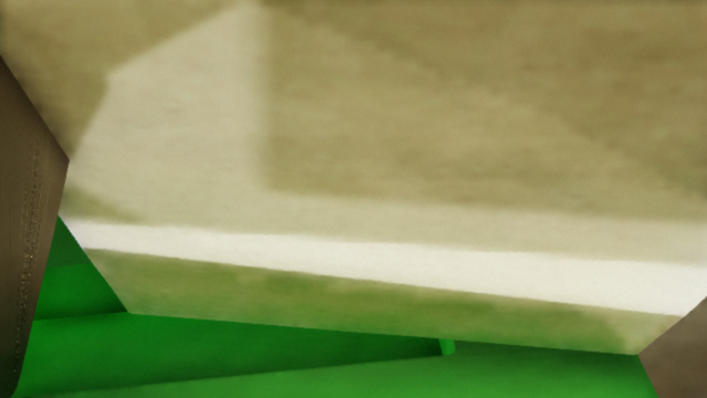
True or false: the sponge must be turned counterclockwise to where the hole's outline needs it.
True

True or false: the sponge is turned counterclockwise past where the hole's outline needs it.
False

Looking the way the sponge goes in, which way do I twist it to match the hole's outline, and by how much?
Counterclockwise, 10°

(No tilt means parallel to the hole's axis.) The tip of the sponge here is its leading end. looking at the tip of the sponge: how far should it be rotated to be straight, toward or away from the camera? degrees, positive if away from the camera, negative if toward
-27°

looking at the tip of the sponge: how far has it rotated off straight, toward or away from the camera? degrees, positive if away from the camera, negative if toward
+27°

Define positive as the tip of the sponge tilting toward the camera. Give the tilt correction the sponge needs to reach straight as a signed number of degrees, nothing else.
27

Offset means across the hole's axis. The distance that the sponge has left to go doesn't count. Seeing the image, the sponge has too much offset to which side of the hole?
The right

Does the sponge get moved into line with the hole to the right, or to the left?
left

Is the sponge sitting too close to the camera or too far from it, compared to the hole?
Too close
